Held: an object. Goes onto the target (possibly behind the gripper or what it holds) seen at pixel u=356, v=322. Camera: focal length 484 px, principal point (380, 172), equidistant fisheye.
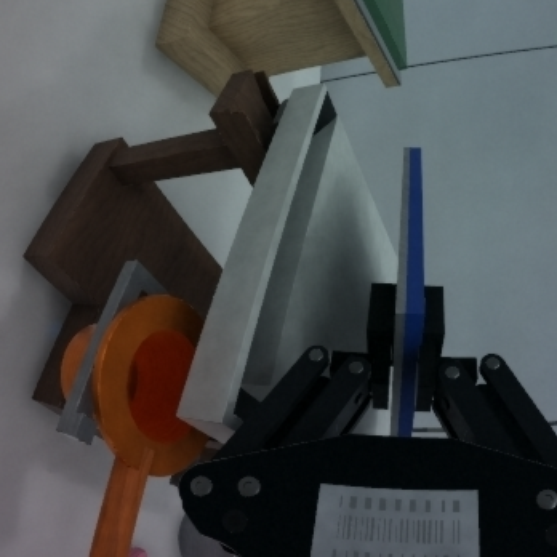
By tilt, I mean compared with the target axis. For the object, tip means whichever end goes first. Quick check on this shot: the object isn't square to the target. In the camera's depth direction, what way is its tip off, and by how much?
Toward the camera, 14.2°

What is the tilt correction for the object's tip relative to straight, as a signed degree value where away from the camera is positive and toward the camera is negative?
+14.2°

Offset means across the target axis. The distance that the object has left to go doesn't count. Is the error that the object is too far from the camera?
No

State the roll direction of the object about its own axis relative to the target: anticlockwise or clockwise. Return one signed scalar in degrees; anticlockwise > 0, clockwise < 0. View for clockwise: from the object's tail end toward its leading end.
-16.3

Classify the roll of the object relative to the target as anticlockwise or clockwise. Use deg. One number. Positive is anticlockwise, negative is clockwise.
-16.3

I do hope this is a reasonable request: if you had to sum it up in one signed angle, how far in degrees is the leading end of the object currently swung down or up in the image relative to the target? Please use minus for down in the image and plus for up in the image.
+5.2°
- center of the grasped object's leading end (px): (396, 324)
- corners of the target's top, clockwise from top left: (325, 80), (407, 281), (385, 510), (222, 424)
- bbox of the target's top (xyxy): [222, 80, 407, 510]
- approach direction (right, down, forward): [-0.96, 0.12, 0.26]
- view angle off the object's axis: 89.7°
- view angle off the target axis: 70.9°
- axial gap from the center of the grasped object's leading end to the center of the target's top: 20.2 mm
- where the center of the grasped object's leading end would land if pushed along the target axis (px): (346, 325)
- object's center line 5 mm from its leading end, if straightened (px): (409, 323)
